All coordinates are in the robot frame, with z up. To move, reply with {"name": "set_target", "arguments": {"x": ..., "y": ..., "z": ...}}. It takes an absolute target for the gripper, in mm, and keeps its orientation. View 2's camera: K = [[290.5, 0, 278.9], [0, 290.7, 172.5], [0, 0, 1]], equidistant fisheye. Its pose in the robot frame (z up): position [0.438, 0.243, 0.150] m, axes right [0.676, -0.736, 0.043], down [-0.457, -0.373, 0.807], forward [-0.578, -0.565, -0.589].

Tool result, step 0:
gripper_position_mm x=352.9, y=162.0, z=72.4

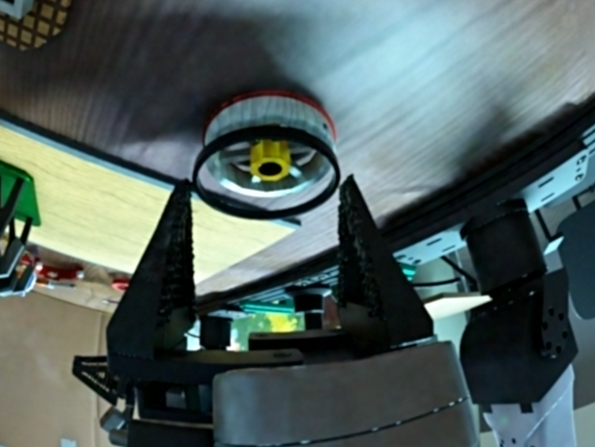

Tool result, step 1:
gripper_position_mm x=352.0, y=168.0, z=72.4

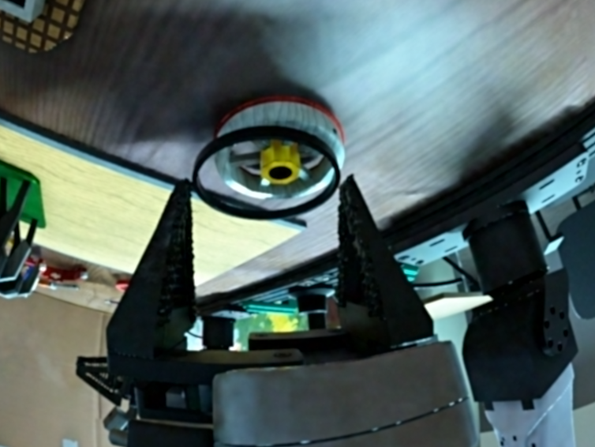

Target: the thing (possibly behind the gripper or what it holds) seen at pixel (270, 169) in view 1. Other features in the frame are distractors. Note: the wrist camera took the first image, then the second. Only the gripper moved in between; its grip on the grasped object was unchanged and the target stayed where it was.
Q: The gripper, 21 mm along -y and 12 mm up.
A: {"name": "set_target", "arguments": {"x": 352.0, "y": 147.0, "z": 84.4}}

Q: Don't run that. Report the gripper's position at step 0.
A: x=352.9, y=162.0, z=72.4
